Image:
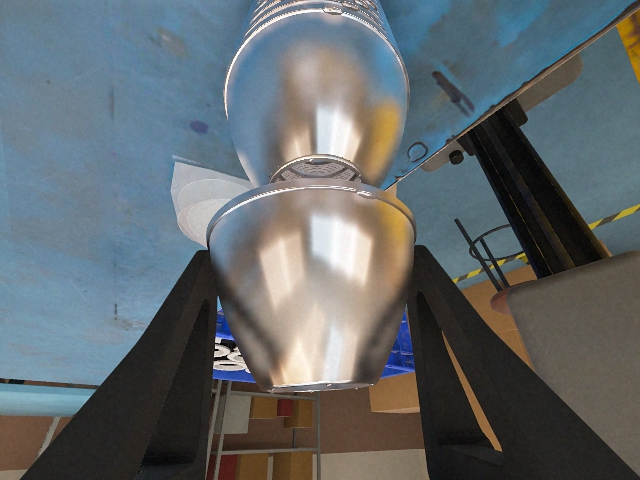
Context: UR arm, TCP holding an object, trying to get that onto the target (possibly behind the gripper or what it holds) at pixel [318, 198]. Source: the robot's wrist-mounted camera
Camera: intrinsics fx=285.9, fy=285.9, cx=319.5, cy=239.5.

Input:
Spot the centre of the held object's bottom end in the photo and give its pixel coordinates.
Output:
[313, 246]

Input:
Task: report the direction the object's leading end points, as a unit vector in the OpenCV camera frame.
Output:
[-0.05, -0.86, 0.50]

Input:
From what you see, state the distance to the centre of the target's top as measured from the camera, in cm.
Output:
8.9 cm

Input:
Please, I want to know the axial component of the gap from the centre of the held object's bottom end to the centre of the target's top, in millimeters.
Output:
4.6 mm

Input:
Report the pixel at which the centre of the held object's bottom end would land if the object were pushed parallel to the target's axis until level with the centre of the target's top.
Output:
[313, 236]

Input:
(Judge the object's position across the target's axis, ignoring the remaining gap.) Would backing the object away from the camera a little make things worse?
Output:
Yes

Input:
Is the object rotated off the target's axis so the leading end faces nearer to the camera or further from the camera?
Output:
nearer

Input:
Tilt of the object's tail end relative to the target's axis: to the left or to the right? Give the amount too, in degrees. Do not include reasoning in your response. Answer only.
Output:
right, 2°

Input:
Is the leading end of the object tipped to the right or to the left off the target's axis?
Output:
left
